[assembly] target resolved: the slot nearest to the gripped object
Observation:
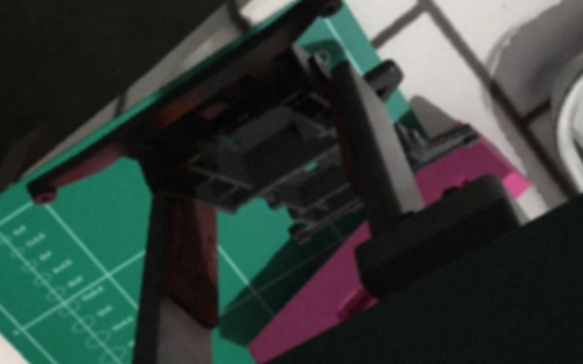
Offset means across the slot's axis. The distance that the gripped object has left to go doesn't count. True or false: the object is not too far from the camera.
True

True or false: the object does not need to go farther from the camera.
False

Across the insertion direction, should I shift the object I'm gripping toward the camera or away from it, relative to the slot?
I should shift it away from the camera.

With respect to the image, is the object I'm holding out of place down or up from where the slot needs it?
up

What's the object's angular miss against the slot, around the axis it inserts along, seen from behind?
15 degrees clockwise

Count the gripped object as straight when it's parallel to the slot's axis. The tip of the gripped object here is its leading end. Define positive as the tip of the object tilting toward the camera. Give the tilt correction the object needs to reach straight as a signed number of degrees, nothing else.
11

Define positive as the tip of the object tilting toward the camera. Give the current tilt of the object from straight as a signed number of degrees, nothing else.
-11

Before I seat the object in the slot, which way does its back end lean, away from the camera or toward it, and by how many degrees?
Toward the camera, by 11 degrees.
